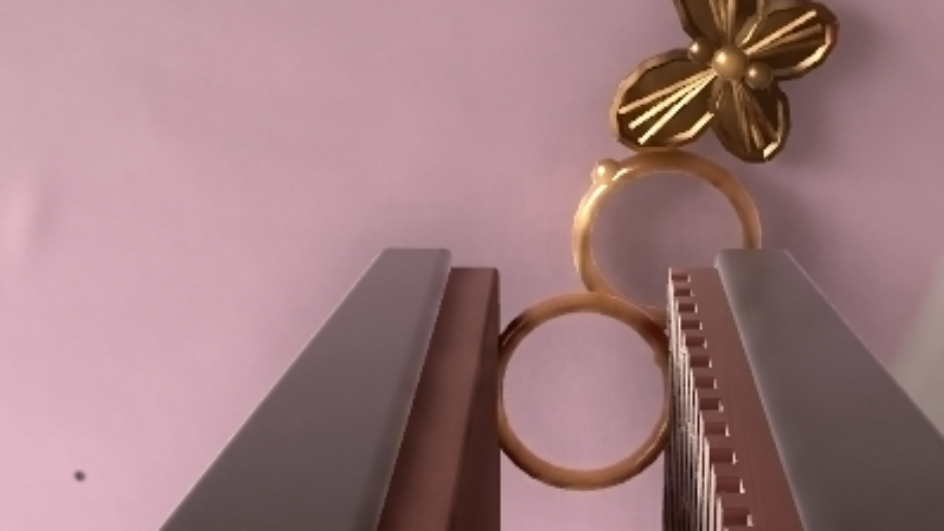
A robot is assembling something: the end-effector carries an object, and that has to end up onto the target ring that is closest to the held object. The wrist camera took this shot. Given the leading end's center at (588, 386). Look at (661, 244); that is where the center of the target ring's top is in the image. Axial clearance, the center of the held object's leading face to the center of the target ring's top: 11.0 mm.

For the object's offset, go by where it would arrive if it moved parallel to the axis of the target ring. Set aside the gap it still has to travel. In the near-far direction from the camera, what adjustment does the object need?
Move it nearer the camera.

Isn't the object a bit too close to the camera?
No

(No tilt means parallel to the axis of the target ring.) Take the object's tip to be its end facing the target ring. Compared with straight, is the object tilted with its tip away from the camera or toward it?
It's tilted with its tip away from the camera.

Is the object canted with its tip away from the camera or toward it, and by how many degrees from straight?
Tip away from the camera, 16°

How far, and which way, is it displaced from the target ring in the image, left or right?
3.9 mm left
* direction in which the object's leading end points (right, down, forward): [0.03, -0.30, 0.95]
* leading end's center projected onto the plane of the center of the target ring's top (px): (596, 313)
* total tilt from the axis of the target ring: 16°
